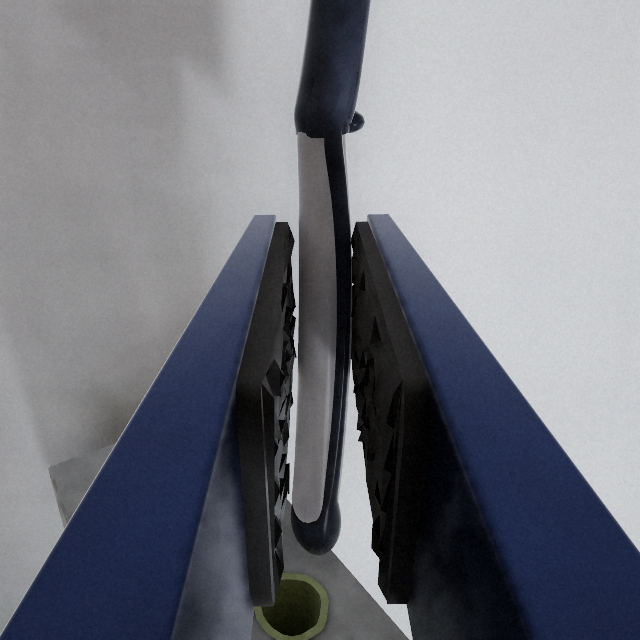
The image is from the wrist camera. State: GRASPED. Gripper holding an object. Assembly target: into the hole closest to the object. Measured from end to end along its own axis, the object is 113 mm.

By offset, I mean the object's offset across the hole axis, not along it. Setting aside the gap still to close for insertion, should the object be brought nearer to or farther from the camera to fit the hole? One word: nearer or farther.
nearer
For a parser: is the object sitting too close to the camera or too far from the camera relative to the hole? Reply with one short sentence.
It is too far from the camera.
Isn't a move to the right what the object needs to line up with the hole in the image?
No
